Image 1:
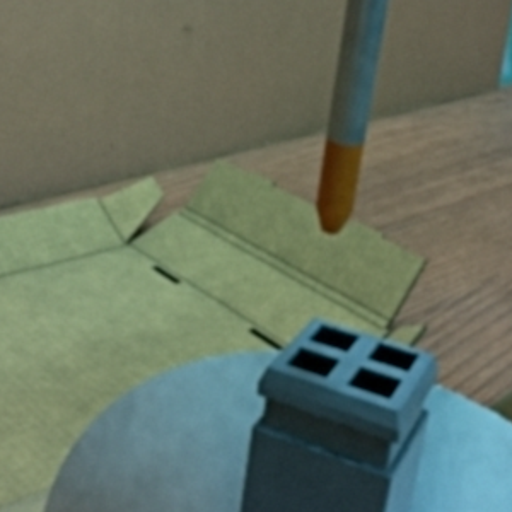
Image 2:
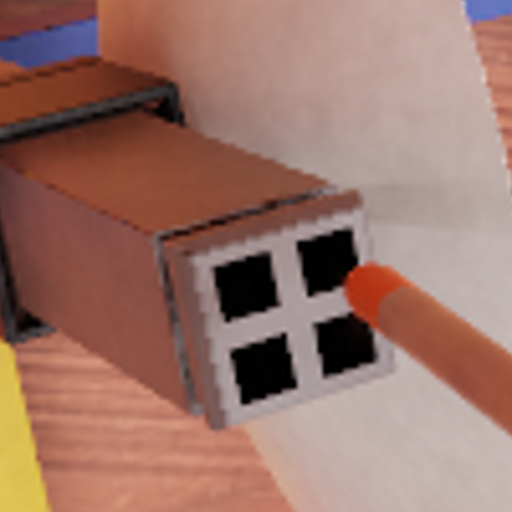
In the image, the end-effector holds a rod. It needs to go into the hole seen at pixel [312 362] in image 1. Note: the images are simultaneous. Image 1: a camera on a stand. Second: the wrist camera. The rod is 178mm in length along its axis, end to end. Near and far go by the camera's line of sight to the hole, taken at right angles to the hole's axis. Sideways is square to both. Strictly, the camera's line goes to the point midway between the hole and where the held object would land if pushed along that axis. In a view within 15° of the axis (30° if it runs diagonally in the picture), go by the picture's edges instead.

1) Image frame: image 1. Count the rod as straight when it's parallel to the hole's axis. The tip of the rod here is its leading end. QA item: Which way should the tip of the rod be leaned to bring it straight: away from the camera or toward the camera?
The tip should be leaned 4° toward the camera.
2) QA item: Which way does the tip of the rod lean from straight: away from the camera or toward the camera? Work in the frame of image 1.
The tip leans 4° away from the camera.
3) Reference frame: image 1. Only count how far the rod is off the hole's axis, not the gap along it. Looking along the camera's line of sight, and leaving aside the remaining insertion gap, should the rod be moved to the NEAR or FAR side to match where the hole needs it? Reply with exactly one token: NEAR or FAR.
NEAR
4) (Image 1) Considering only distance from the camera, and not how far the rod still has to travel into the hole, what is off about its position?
It is too far from the camera
